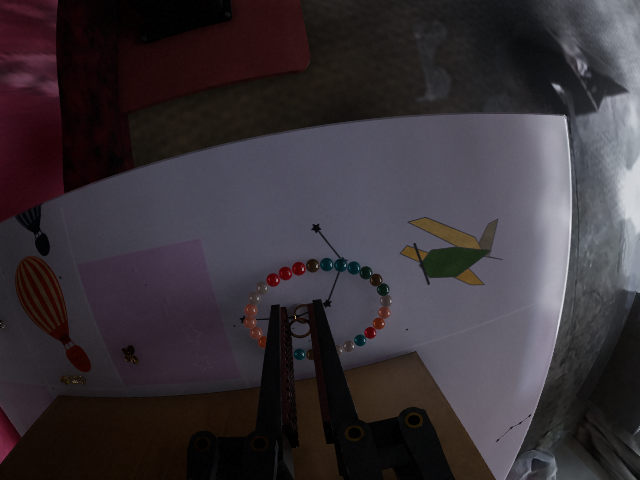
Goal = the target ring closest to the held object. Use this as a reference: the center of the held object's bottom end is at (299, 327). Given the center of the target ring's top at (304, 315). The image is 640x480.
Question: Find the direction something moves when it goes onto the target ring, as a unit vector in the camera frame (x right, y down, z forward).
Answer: [-0.11, -0.19, 0.98]
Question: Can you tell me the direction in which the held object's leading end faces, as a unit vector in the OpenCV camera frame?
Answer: [-0.09, -0.27, 0.96]
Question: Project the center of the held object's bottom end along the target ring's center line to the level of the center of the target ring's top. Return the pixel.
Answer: (298, 314)
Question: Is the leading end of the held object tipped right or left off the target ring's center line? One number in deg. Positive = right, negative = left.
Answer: 2
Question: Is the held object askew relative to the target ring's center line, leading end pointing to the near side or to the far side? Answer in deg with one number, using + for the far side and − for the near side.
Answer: -4
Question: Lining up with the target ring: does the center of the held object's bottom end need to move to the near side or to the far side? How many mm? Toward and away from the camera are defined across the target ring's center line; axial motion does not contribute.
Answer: far side, 0.9 mm
